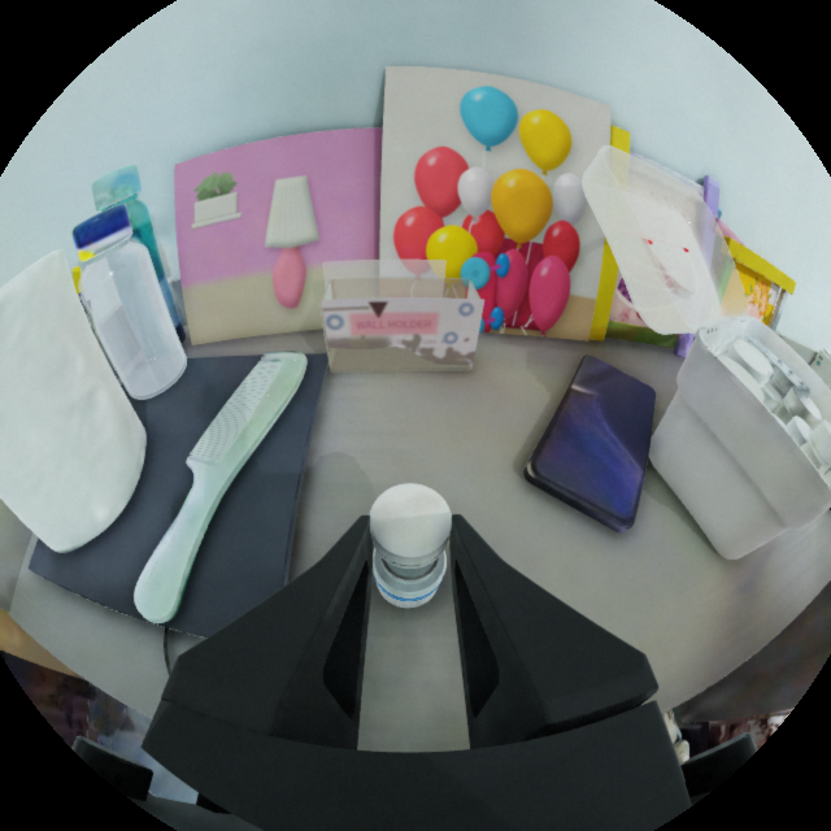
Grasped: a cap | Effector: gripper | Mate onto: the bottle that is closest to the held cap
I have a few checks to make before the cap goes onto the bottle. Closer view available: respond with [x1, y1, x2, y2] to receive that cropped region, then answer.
[350, 460, 490, 600]
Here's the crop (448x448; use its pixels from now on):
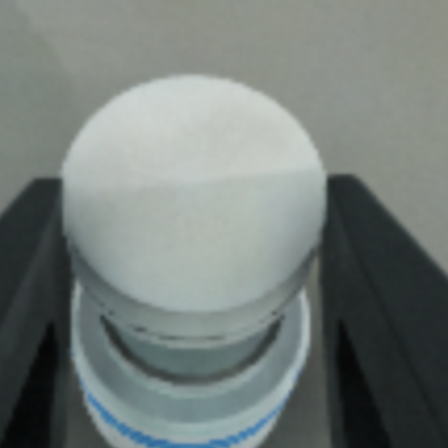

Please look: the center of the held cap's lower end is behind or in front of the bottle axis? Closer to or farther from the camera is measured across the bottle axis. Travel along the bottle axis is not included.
Behind

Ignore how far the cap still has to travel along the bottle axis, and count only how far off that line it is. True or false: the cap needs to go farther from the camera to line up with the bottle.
False

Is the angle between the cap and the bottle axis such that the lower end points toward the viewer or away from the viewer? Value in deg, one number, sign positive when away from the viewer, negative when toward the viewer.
2

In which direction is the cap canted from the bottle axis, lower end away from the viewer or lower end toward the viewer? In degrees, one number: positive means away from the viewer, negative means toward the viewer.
2

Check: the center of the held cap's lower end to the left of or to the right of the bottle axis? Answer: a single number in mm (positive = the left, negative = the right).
0.6
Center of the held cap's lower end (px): (191, 230)
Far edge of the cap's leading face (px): (199, 121)
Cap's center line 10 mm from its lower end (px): (193, 195)
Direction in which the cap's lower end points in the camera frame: [-0.04, 0.66, 0.75]
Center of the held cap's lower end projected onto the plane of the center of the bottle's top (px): (190, 252)
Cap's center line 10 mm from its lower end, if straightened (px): (193, 192)
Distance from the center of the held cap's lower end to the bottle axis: 5.7 mm
